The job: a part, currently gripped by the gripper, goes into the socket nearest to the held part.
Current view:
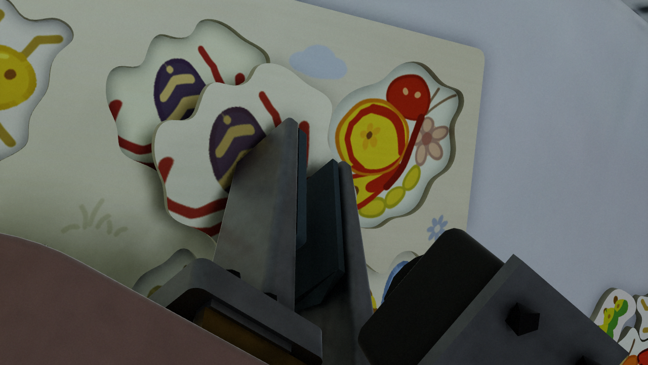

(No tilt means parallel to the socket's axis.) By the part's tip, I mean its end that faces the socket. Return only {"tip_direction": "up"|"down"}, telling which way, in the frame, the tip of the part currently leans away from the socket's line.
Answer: {"tip_direction": "up"}
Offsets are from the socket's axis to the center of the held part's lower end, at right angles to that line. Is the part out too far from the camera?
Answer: Yes
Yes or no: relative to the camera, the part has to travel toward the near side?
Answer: Yes
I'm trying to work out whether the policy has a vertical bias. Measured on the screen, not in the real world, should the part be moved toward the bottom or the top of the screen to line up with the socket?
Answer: Top
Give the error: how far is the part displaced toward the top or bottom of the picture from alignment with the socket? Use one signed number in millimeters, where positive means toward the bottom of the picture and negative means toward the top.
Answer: +15.7 mm
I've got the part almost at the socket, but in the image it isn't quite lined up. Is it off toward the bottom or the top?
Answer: bottom
